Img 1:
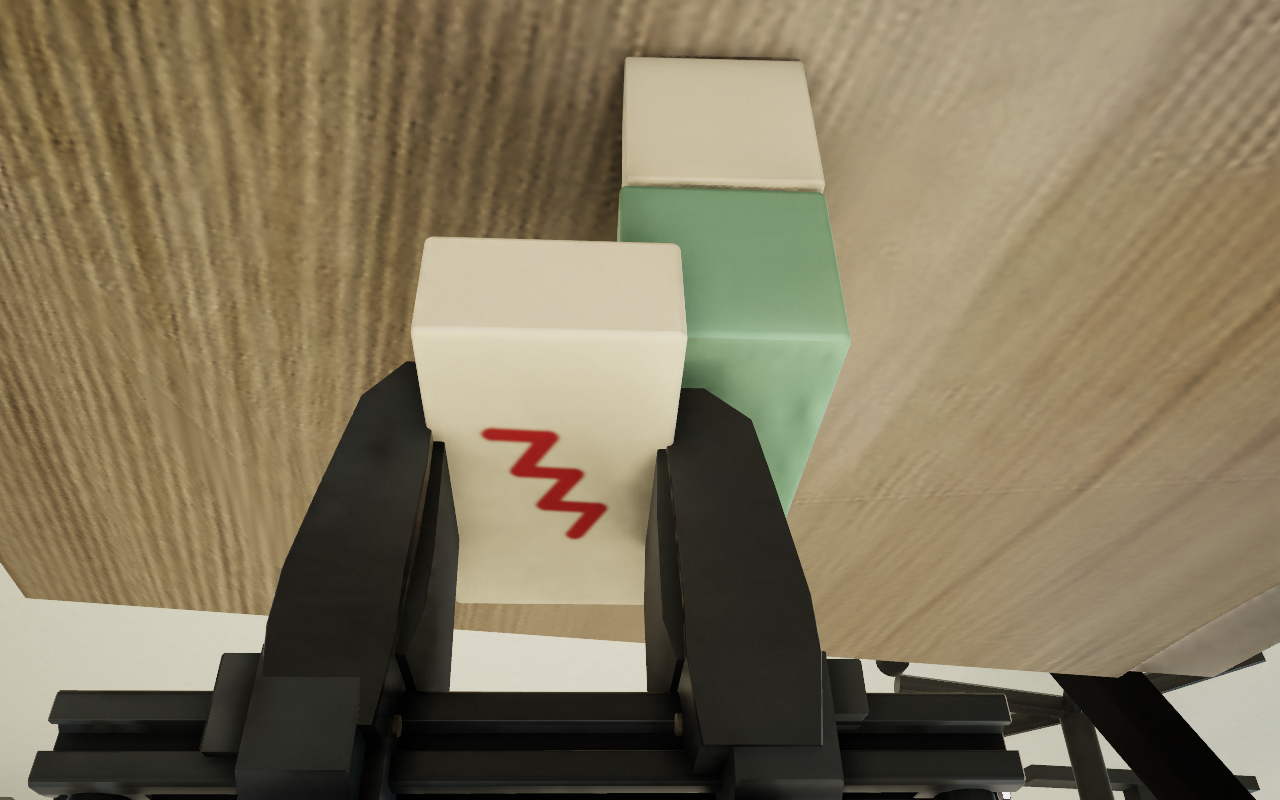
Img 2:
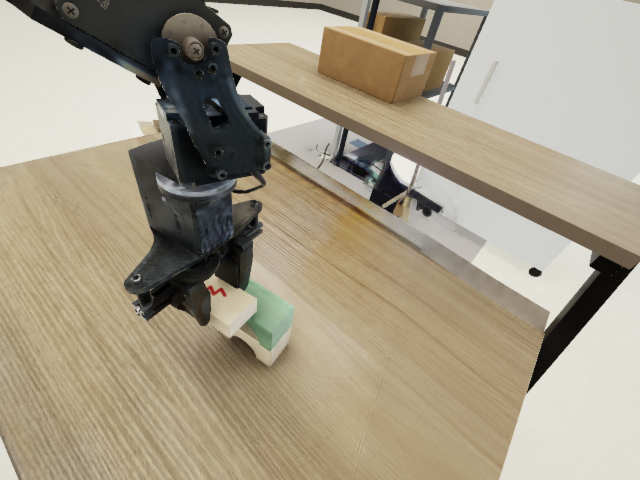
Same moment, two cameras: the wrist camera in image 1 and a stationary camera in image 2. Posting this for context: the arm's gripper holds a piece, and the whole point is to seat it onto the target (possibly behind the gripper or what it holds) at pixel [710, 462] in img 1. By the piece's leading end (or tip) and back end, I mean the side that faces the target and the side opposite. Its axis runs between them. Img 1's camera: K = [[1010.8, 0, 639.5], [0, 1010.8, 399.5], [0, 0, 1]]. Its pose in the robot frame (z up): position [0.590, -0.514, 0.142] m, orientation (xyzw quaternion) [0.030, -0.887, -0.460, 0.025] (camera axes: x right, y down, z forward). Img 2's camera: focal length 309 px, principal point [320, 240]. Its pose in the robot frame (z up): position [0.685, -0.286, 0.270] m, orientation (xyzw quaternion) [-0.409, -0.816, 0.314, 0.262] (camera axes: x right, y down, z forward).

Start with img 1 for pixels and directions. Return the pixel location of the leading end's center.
[556, 403]

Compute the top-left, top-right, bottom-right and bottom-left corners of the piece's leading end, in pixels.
[424, 233], [684, 240], [648, 522], [463, 520]

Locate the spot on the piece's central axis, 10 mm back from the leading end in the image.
[554, 463]

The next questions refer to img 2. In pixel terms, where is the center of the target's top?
[253, 299]

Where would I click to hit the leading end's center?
[214, 304]

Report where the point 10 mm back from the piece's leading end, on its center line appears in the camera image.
[213, 296]

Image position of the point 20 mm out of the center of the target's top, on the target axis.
[254, 283]

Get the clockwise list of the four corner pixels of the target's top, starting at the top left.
[210, 291], [237, 269], [295, 306], [271, 333]

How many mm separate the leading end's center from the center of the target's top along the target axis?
2.5 mm

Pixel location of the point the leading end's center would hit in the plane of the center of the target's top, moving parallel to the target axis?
[214, 306]

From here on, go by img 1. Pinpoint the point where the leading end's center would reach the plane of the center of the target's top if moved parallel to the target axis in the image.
[556, 388]

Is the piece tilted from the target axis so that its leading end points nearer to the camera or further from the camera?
Further

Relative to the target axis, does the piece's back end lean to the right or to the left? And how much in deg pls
Right, 1°

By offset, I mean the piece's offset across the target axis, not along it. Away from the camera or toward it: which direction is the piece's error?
Toward the camera.

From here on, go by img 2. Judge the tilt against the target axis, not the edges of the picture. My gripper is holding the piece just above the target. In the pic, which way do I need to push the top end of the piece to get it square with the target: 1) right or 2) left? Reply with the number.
1

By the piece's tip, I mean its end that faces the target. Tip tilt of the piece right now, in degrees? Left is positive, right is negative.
-3°

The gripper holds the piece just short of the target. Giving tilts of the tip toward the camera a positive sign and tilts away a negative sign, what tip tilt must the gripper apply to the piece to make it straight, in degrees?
-3°

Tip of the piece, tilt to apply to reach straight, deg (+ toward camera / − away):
-3°

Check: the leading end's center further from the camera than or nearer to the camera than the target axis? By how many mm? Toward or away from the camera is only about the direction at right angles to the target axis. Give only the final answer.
Nearer, 4.0 mm

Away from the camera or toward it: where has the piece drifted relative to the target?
Toward it
